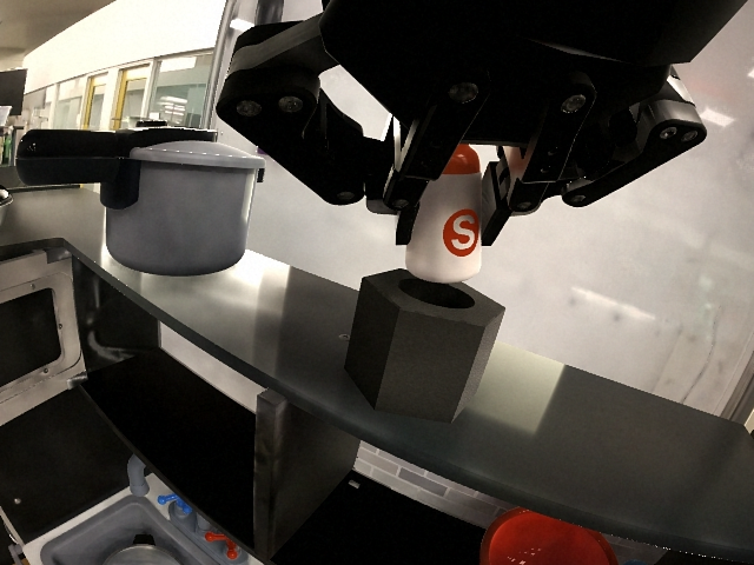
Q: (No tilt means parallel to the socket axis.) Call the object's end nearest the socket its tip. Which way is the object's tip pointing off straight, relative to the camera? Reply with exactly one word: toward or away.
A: away
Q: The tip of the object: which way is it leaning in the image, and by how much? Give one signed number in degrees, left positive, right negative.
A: -11°
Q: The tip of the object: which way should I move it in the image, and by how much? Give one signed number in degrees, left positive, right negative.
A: 11°
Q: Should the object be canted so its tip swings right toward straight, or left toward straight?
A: Left
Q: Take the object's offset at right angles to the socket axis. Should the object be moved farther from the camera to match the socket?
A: No
